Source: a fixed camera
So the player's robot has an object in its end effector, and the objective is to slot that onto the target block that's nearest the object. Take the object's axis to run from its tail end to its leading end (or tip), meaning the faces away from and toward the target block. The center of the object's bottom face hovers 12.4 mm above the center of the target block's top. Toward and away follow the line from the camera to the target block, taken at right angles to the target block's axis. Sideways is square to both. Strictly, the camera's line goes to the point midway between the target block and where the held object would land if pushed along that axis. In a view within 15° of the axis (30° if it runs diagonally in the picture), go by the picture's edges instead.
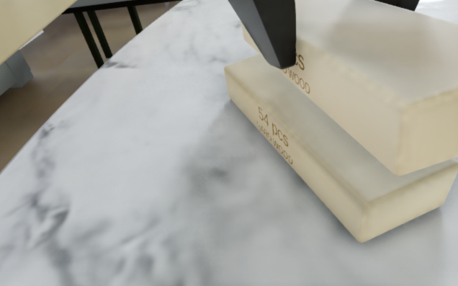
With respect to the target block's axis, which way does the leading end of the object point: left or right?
Right
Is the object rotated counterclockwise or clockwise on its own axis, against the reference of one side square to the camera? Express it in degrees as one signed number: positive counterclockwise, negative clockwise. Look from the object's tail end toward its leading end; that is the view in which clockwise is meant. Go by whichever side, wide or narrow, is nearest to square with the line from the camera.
31.7
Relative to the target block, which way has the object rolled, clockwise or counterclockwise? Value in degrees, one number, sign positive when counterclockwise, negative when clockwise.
-7.1
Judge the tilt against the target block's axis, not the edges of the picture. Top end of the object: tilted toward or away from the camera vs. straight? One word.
away
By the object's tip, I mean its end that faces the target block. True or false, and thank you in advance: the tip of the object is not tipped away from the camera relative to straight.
True
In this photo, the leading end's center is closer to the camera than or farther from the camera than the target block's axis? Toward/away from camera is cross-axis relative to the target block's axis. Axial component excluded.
Closer
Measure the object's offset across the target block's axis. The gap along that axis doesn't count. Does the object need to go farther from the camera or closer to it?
Farther from the camera, by 3 mm.
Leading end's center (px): (334,69)
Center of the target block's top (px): (307,99)
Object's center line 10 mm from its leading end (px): (334,34)
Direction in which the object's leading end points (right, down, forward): [0.27, 0.80, 0.53]
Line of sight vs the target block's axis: 53.3°
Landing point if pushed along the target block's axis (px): (332,105)
